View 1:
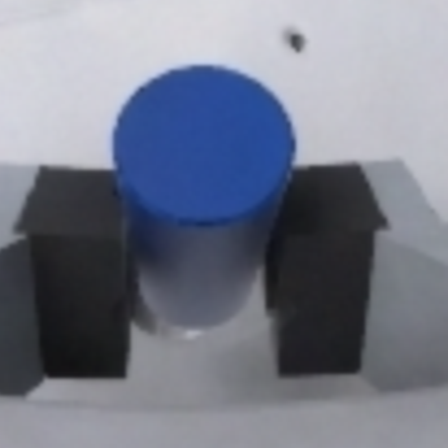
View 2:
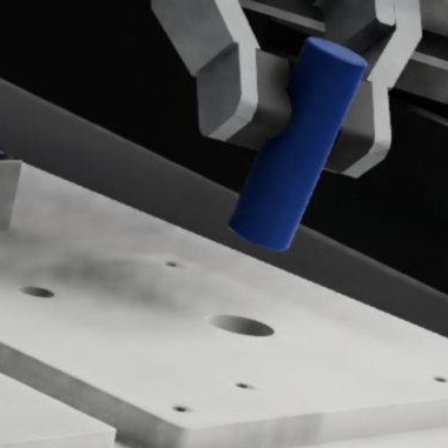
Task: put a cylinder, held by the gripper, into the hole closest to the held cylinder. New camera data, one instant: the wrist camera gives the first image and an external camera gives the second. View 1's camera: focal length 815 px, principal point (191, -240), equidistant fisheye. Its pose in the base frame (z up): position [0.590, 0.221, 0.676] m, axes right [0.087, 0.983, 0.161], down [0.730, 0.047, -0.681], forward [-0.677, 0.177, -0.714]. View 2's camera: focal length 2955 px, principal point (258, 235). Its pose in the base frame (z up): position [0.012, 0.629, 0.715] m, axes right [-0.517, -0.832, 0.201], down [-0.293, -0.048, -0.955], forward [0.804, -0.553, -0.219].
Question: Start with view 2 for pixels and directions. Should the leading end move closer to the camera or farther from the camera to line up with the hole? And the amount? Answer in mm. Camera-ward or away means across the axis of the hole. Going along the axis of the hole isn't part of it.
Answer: closer, 0.4 mm

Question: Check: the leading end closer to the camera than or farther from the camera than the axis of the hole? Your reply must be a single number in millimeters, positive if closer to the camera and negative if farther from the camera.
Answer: -0.4
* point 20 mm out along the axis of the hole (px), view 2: (256, 245)
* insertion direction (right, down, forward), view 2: [-0.20, 0.95, 0.22]
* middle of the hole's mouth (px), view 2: (239, 324)
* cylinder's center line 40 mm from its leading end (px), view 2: (322, 85)
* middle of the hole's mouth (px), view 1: (173, 290)

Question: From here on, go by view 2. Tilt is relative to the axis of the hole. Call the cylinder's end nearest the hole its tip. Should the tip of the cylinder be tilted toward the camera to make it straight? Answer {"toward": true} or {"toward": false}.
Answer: {"toward": true}

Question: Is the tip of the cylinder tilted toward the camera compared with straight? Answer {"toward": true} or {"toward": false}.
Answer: {"toward": false}
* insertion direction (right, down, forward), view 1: [-0.16, 0.68, 0.71]
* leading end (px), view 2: (257, 237)
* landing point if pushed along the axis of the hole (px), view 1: (173, 293)
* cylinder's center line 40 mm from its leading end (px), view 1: (202, 177)
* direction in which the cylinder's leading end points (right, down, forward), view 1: [-0.01, 0.77, 0.64]
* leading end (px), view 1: (196, 277)
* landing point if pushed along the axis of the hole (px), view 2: (238, 324)
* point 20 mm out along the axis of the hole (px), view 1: (193, 275)
